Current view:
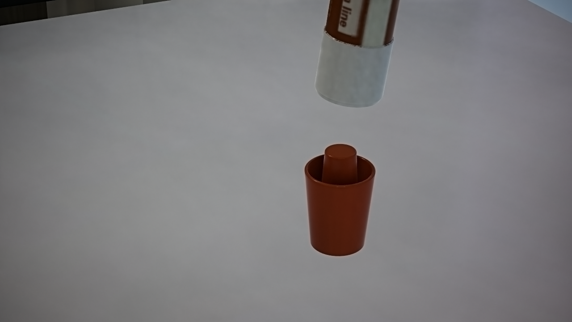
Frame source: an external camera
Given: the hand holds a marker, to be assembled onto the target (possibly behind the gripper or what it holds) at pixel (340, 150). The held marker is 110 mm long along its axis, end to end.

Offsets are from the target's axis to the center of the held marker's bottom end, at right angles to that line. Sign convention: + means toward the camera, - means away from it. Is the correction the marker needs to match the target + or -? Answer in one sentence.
The correction is -.

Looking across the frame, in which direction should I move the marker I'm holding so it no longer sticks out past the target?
To the left.

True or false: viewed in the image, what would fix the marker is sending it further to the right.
False

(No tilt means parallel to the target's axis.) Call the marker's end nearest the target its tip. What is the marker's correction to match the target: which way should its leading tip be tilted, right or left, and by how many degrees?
Right, 7 degrees
